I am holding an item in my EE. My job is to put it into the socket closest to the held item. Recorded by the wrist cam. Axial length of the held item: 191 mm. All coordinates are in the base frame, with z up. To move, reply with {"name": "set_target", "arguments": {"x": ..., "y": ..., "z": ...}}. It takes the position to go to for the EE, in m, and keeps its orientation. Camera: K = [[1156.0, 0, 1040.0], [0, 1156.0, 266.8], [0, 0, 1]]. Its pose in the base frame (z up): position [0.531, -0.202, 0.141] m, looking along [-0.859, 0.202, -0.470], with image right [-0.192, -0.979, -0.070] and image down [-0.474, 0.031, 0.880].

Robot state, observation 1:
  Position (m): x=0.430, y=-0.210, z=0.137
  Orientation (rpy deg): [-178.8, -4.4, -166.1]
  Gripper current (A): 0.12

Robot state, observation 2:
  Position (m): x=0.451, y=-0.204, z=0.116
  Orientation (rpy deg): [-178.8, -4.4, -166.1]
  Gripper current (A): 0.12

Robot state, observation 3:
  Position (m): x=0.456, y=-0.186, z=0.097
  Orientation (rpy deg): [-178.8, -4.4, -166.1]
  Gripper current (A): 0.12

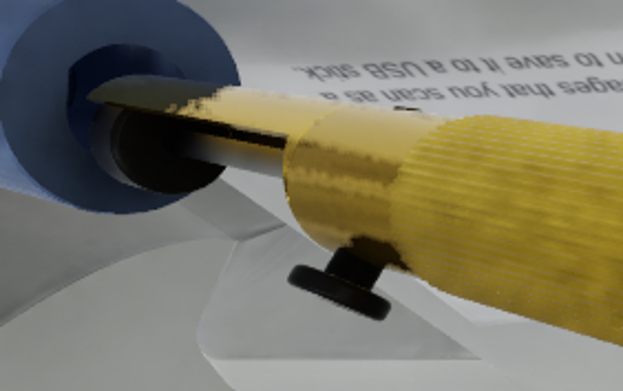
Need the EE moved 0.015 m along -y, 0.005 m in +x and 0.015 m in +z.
{"name": "set_target", "arguments": {"x": 0.461, "y": -0.201, "z": 0.112}}
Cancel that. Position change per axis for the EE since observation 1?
x=0.026, y=0.024, z=-0.040
